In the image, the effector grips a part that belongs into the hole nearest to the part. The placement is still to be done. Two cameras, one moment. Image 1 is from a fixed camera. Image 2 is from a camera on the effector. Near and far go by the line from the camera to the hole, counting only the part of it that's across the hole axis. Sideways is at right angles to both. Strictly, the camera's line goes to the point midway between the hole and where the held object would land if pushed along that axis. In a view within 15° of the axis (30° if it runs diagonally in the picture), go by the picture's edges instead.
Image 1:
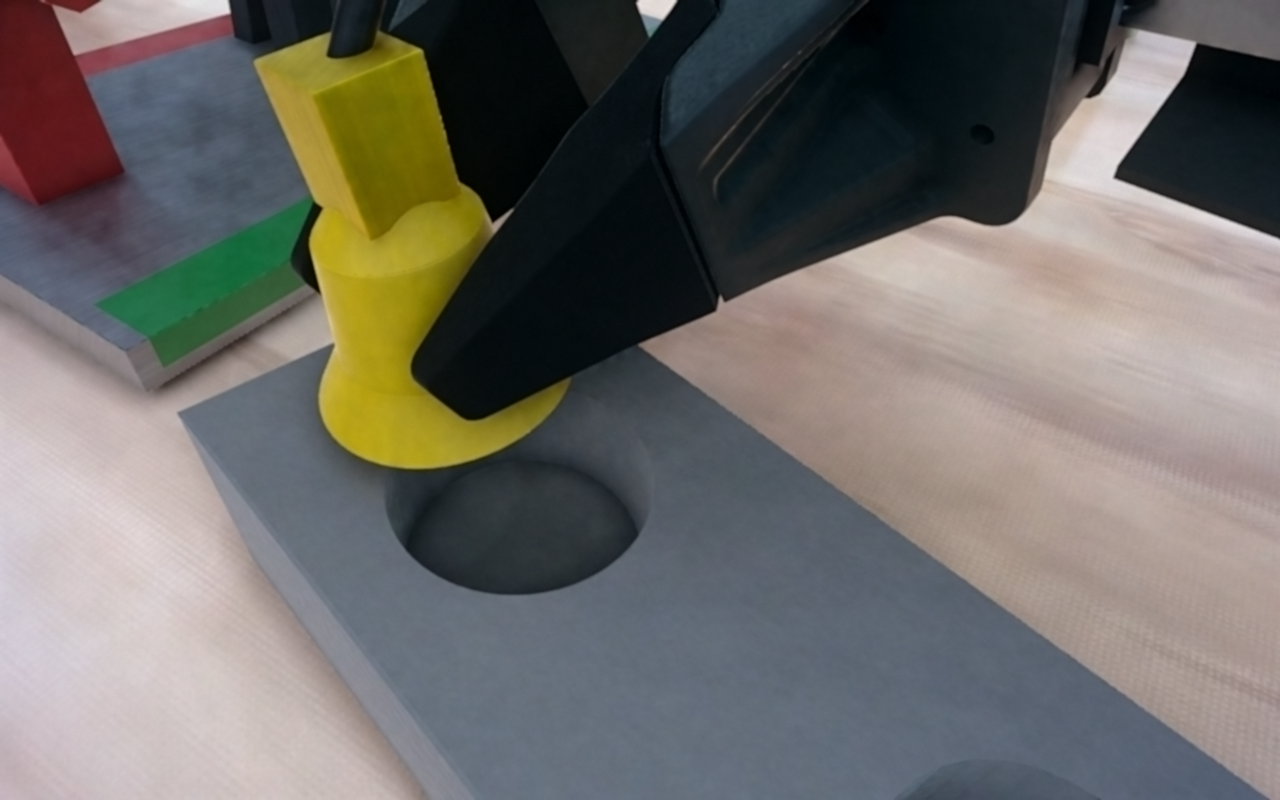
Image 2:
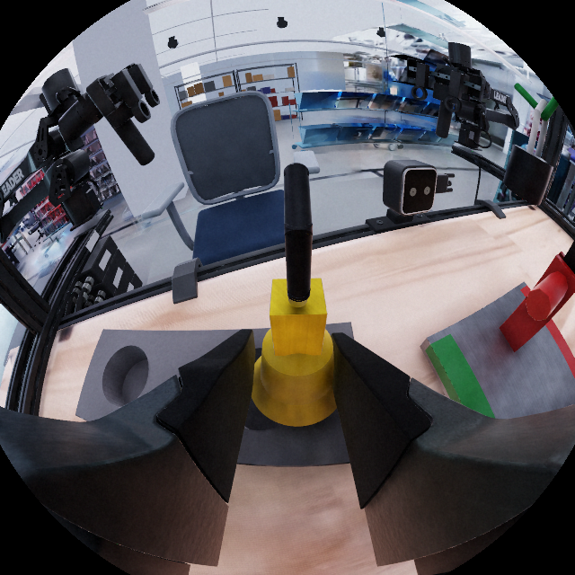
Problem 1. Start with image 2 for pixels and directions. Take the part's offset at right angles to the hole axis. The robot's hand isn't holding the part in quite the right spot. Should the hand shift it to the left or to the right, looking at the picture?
It should shift it to the left.

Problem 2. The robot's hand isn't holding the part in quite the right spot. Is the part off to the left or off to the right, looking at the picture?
It's off to the right.

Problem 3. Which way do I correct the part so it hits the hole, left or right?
left

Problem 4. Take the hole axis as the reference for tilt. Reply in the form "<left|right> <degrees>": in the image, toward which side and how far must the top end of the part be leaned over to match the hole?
left 8

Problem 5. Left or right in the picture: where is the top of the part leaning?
Right

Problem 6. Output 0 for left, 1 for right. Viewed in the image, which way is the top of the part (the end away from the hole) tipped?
1

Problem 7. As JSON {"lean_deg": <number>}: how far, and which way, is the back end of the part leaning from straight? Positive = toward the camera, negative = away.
{"lean_deg": -5}

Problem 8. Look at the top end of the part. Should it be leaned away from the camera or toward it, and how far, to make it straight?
Toward the camera, 5 degrees

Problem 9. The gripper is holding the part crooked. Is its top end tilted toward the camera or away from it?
away

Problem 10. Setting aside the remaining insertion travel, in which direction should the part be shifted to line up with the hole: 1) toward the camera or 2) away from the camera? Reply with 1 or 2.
2

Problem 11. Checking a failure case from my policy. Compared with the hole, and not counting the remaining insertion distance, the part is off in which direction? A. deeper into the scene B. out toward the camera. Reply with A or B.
B

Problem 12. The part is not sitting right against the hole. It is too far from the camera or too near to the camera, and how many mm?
Too near to the camera, by 7.8 mm.
